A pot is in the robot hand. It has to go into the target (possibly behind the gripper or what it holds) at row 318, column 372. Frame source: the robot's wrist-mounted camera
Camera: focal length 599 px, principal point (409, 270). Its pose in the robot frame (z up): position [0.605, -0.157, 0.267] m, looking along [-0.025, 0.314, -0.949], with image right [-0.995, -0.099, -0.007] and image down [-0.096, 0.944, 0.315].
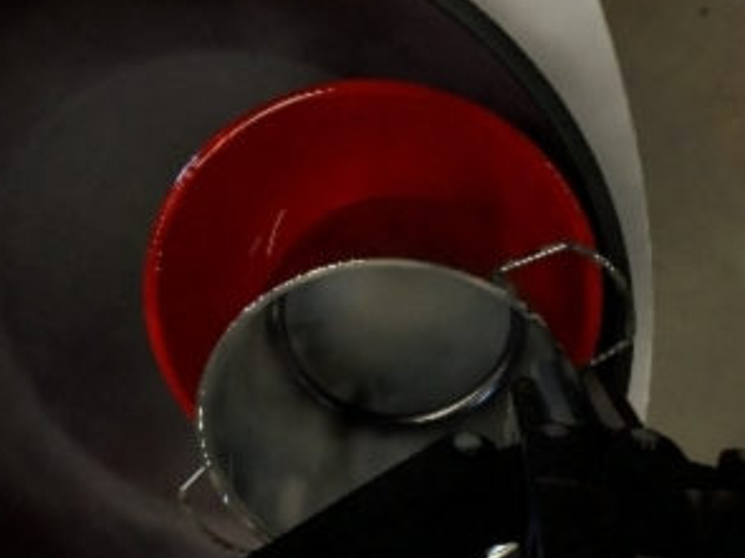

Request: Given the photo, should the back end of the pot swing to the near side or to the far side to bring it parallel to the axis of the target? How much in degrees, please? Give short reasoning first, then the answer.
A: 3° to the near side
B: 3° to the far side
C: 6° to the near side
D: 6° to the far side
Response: Leading end at (397, 318)
50 mm back along its center line: (392, 400)
If it were straight, that would be at (393, 391)
The difference has a component of 8.7 px to the far side
At about 3.28 px/mm, that's 8.7 / 3.28 = 2.7 mm
Its back end leans asin(2.7 / 50) = 3° that way, so its leading end points to the near side
So: A
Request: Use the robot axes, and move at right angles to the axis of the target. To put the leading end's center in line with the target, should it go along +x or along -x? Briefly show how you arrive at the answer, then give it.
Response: Move right ≈ -8.8 mm, along [-1.00, 0.02, 0.00]
Move to the far side ≈ 2.4 mm, along [0.02, 1.00, 0.00]
x: -8.8 × -1.0 + 2.4 × 0.02 = 8.8 mm
So: +x
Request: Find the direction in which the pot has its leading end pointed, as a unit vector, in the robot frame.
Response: [0.00, -0.05, -1.00]
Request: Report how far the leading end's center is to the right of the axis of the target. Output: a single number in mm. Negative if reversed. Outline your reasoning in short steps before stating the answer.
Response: Leading end at (397, 318), target at (372, 318)
Gap along the axis ≈ 3.5 mm
Pushed straight in, it lands at (398, 314)
Its miss has a component of 24.9 px right
Scale that way ≈ 2.83 px/mm
Offset = 24.9 / 2.83 = 8.8 mm
So: 8.8
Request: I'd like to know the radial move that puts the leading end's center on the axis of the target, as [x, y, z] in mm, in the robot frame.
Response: [8.8, 2.2, 0.0]
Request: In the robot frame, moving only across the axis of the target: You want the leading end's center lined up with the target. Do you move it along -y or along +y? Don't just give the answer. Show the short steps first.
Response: Move right ≈ -8.8 mm, along [-1.00, 0.02, 0.00]
Move to the far side ≈ 2.4 mm, along [0.02, 1.00, 0.00]
y: -8.8 × 0.02 + 2.4 × 1.0 = 2.2 mm
So: +y
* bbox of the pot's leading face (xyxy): [274, 199, 521, 421]
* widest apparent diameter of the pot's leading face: 247 px
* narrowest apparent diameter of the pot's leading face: 223 px
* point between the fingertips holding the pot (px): (554, 394)
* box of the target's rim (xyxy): [159, 98, 588, 496]
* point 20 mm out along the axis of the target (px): (368, 342)
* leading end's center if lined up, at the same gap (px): (372, 322)
